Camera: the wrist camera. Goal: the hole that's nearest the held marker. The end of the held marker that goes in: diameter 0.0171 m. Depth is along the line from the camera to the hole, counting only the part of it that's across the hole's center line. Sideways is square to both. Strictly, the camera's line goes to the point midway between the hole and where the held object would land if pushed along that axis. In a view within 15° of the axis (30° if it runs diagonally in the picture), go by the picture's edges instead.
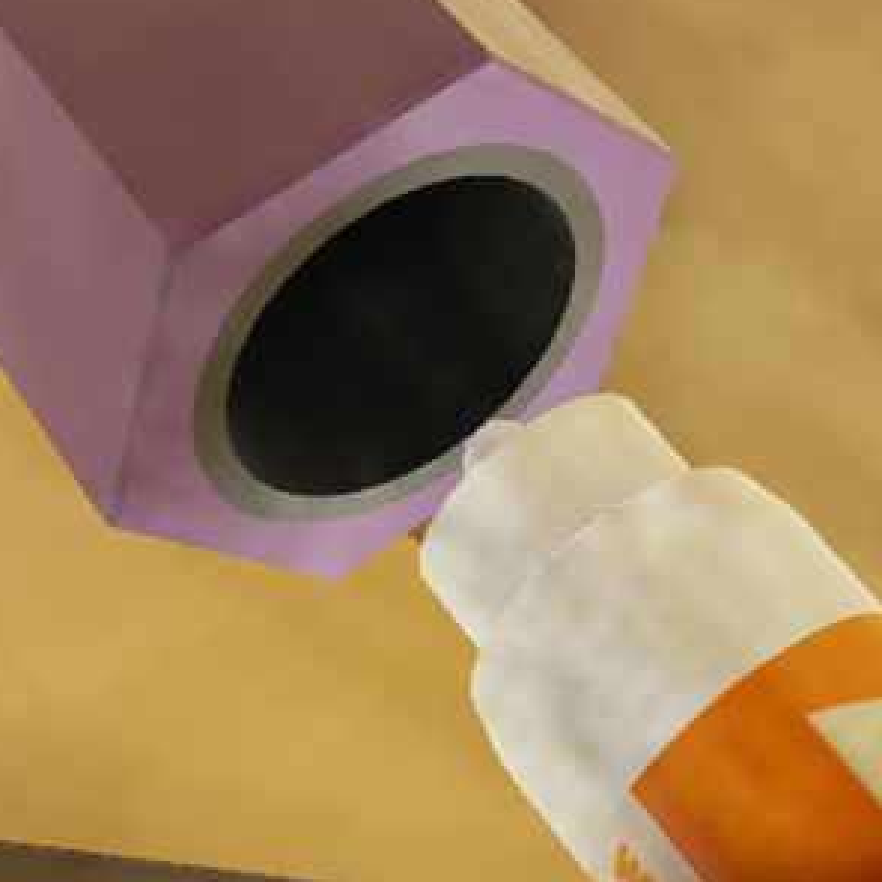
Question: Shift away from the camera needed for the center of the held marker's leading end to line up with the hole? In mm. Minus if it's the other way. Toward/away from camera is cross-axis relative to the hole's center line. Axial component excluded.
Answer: 4.7
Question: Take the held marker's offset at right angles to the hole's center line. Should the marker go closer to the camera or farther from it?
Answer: Farther
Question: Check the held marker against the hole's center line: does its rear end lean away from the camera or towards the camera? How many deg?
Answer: 7° away
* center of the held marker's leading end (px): (480, 432)
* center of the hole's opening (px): (407, 341)
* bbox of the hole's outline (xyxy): [227, 174, 576, 495]
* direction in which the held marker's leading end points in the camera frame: [-0.59, -0.65, 0.48]
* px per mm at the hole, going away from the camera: 11.6
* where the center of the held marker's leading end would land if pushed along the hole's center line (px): (368, 300)
